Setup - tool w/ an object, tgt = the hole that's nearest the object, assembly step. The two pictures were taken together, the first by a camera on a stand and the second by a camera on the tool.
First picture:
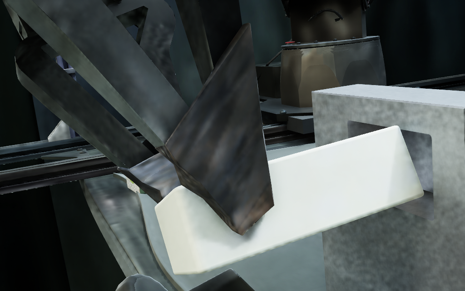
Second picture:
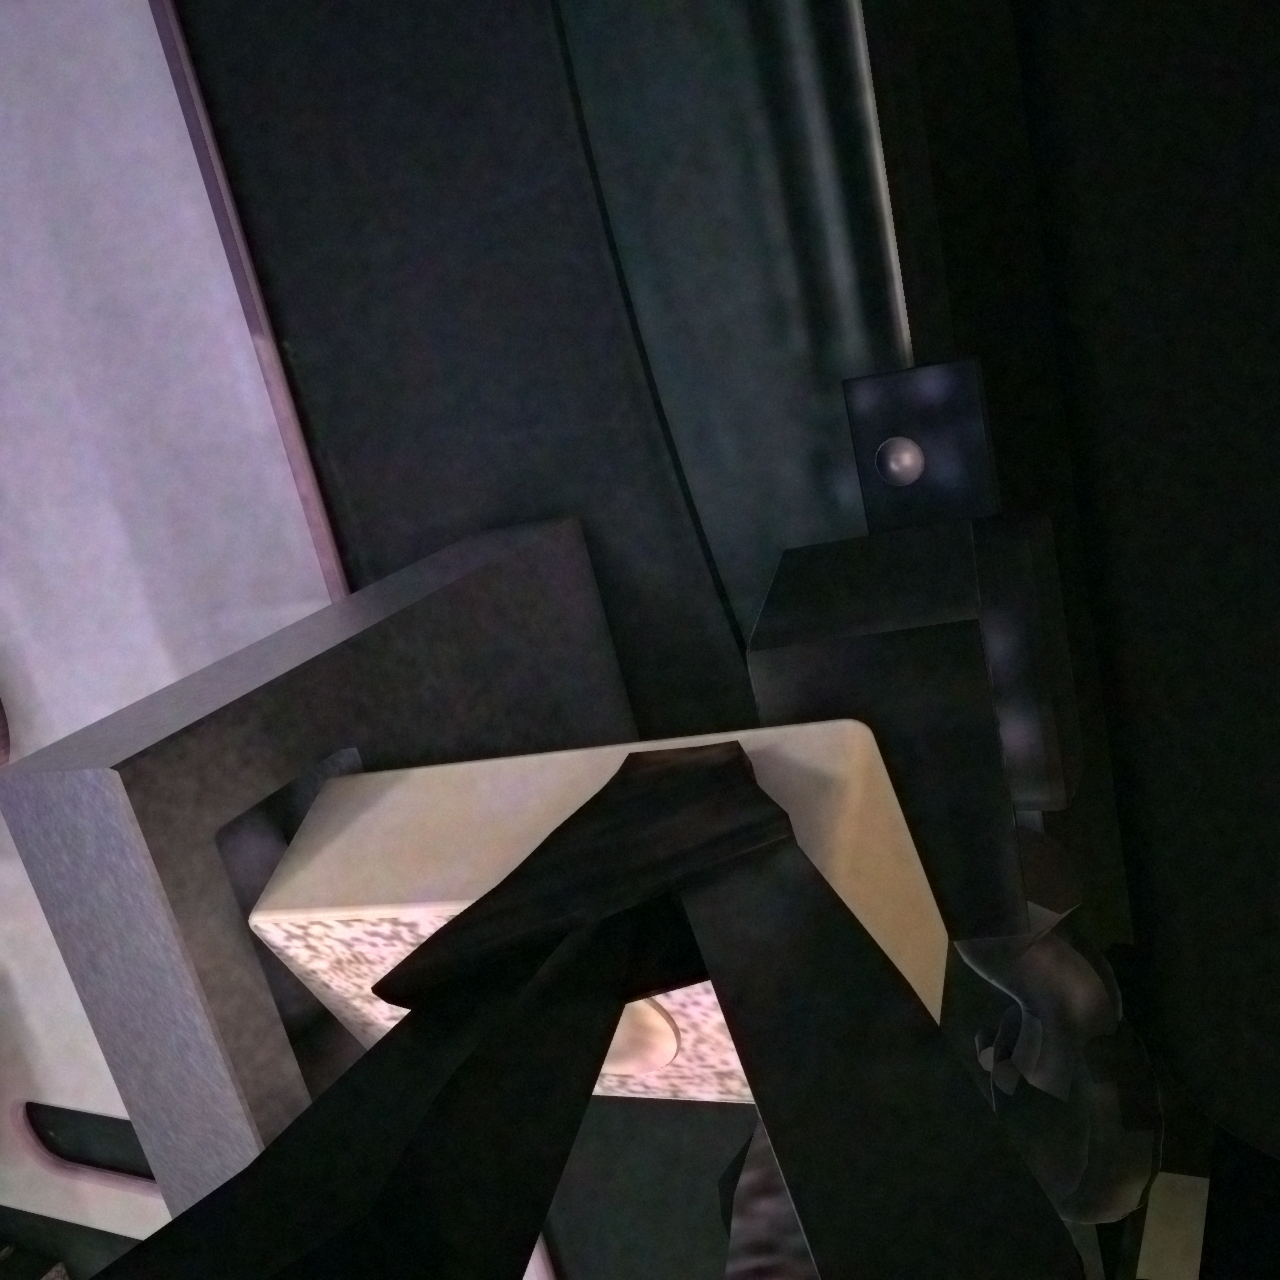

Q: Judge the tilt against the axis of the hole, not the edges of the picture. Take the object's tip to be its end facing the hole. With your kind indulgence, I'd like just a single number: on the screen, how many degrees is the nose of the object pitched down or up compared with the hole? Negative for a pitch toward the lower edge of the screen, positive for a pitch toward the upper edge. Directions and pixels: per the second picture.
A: -3°
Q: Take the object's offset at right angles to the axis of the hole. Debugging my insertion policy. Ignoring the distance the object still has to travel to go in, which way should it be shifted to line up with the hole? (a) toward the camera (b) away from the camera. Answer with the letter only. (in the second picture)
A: a
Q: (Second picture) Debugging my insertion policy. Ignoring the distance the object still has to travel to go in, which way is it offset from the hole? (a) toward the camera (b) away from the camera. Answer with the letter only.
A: b
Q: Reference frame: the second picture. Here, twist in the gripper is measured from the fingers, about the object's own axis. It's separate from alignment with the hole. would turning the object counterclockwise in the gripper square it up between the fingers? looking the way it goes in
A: no
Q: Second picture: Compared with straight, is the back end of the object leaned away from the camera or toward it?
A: Away from the camera
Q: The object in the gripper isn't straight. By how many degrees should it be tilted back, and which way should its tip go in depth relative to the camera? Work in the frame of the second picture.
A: 2°, tip away from the camera
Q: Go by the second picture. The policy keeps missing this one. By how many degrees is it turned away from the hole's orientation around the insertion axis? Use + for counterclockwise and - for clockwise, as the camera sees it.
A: 23°
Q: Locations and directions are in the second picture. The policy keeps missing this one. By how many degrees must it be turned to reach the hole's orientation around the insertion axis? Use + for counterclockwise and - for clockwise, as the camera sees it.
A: -23°
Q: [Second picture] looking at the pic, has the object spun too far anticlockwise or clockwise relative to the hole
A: anticlockwise
